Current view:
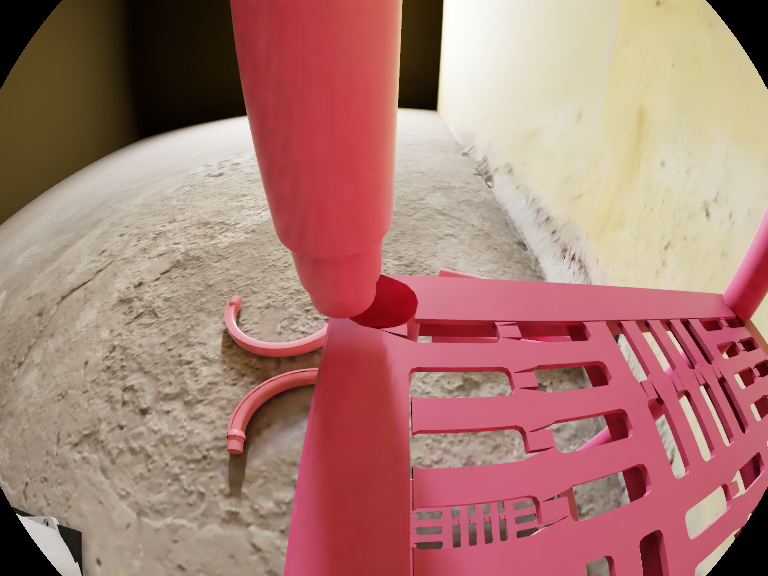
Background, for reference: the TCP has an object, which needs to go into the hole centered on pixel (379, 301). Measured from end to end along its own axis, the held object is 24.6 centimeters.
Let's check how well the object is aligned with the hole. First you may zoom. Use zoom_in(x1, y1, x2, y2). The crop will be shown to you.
zoom_in(130, 50, 530, 450)
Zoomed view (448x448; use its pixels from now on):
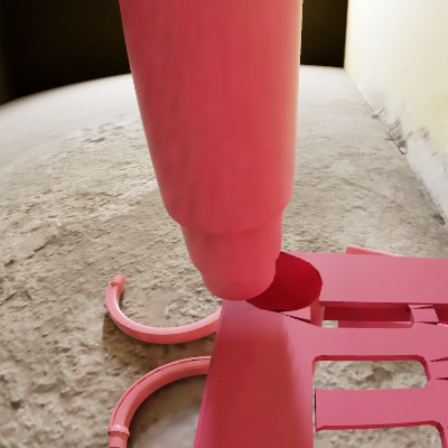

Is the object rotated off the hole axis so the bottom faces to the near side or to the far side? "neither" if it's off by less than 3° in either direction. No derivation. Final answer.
Far side

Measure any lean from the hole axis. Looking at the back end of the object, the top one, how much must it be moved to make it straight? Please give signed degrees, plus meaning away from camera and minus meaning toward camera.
+11°

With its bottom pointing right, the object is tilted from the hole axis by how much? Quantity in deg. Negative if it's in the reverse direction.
1
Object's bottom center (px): (238, 269)
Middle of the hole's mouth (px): (279, 281)
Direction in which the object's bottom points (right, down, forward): [-0.02, 0.64, 0.77]
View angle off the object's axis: 39°
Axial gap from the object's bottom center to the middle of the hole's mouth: 4.3 mm
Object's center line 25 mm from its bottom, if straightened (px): (231, 172)
